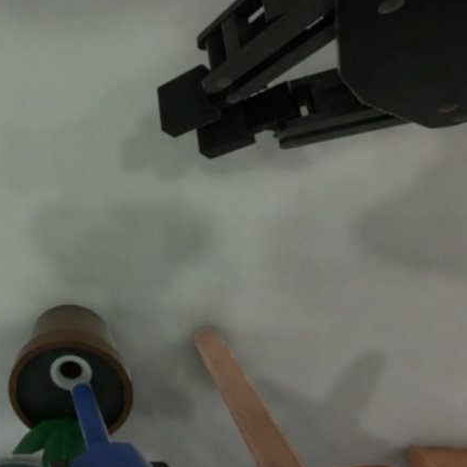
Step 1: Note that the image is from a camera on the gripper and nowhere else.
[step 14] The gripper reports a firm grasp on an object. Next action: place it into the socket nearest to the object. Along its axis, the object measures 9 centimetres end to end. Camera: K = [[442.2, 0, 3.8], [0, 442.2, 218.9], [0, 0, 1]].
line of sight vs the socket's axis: 36 deg
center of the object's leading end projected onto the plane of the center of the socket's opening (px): x=79, y=380
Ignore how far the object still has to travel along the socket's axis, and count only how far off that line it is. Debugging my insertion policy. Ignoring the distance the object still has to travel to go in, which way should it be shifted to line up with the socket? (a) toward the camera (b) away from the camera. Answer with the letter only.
a
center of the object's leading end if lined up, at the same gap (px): x=70, y=377
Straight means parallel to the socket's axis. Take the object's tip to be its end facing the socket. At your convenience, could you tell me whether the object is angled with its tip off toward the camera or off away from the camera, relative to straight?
Away
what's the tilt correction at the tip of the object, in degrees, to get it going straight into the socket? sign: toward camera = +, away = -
+6°
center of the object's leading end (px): x=79, y=384
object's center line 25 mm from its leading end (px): x=88, y=413
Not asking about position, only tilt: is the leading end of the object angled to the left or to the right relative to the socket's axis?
left
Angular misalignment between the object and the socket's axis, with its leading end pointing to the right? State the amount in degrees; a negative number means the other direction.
-10
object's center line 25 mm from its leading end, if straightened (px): x=79, y=418
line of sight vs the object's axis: 33 deg
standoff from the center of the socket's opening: 3.7 mm
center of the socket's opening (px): x=70, y=373
